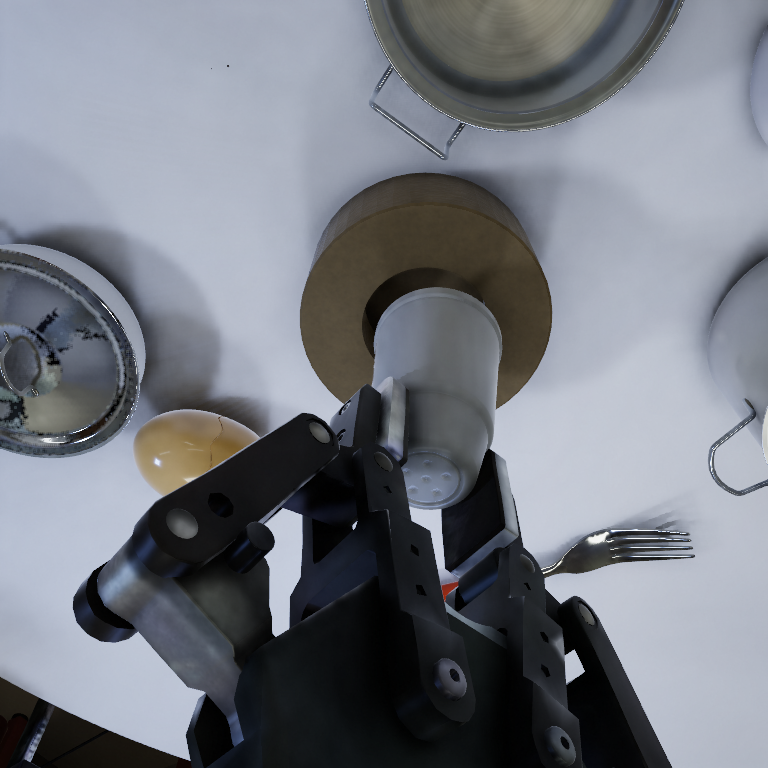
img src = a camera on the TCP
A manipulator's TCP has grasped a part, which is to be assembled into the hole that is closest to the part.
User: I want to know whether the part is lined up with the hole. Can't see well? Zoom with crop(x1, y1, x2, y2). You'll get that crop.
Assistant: crop(250, 130, 650, 530)
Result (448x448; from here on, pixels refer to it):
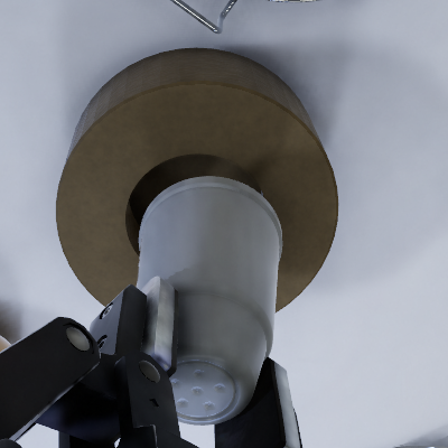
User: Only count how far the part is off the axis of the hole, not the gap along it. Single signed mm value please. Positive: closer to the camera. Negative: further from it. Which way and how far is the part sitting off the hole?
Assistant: 4
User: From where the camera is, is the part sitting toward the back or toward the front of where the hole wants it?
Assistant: front
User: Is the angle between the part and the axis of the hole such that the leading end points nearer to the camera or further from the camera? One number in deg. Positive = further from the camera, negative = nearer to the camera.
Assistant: -5
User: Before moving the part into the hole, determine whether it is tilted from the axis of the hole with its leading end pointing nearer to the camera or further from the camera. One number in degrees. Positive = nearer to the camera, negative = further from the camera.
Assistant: +5
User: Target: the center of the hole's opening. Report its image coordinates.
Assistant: (196, 220)
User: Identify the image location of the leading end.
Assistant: (210, 236)
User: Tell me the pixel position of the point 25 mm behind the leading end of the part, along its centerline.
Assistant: (206, 282)
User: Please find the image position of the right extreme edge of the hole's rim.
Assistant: (267, 214)
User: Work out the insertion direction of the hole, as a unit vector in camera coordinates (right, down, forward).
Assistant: [0.02, -0.51, 0.86]
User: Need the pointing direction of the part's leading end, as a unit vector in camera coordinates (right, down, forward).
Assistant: [0.11, -0.59, 0.80]
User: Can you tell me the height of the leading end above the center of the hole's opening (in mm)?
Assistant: 20
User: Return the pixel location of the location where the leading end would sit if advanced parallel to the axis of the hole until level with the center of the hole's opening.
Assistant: (207, 210)
